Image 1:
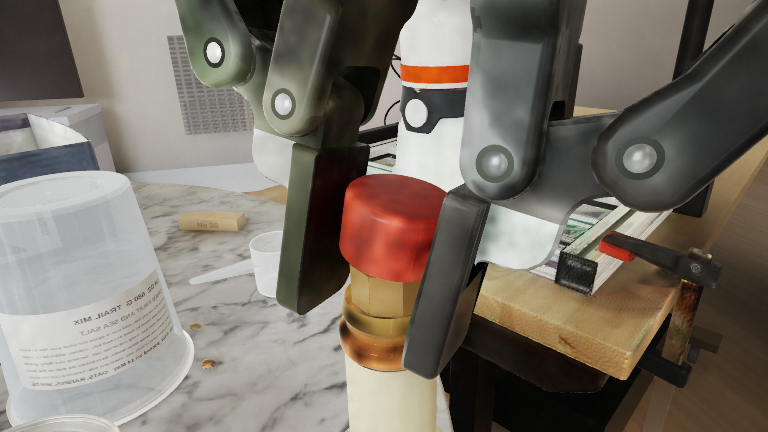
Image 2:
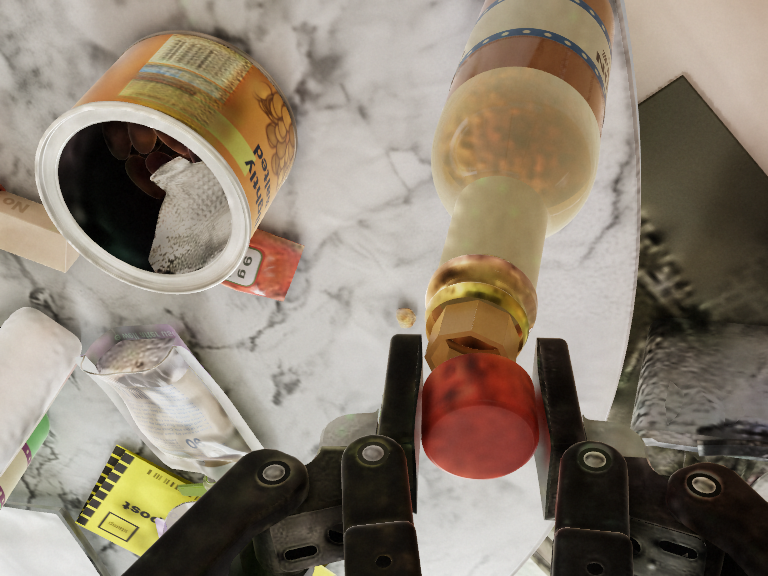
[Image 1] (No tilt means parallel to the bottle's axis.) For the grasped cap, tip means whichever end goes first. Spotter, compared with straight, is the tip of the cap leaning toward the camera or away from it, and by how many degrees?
Away from the camera, 4°
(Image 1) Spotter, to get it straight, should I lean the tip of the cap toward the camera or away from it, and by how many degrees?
Toward the camera, 4°
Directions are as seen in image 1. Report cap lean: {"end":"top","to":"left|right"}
{"end":"top","to":"right"}
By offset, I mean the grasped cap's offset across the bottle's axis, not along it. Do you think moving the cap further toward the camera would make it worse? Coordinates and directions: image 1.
Yes
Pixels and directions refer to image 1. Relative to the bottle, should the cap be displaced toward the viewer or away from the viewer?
Away from the viewer
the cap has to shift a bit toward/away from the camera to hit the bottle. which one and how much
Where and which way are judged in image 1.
away, 5.0 mm
